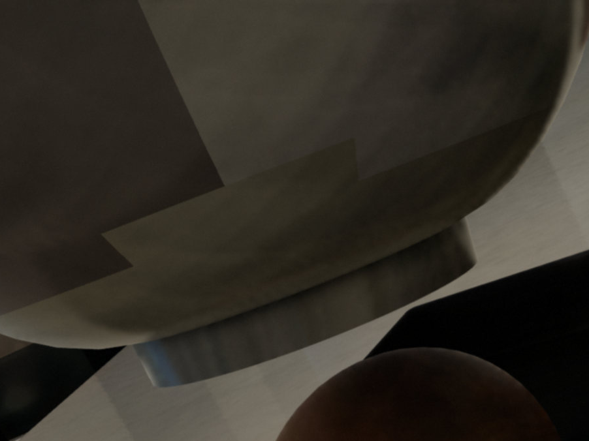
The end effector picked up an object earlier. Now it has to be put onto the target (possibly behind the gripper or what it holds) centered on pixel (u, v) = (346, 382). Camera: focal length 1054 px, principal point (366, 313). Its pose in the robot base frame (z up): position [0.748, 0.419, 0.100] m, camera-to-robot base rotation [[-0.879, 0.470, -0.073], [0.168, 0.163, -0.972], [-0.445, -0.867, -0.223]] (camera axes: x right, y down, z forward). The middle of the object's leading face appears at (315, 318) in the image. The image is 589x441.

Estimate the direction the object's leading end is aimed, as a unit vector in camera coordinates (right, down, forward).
[0.35, 0.93, 0.13]
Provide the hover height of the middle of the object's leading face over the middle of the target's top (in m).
0.010
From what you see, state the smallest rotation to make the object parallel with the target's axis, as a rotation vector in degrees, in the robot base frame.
[-5, 7, 0]
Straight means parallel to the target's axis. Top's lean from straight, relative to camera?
5° away from the camera.
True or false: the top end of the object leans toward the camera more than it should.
False
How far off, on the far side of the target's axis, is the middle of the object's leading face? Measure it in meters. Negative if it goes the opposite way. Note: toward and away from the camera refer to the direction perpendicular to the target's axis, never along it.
-0.001
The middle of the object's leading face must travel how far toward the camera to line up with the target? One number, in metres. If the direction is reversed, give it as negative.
-0.001
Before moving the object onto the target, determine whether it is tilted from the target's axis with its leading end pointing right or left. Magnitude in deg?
7° left
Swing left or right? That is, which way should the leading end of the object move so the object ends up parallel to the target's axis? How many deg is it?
7° right
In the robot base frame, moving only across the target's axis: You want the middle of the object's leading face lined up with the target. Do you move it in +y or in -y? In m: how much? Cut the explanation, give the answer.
0.001 m -y
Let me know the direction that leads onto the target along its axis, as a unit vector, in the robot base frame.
[0.00, 0.00, -1.00]
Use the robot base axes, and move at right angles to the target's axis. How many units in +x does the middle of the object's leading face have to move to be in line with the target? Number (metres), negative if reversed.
0.000
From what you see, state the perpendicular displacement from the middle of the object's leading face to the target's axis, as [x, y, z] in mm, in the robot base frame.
[0.3, -0.6, 0.0]
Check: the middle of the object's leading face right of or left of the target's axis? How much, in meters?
0.000 m
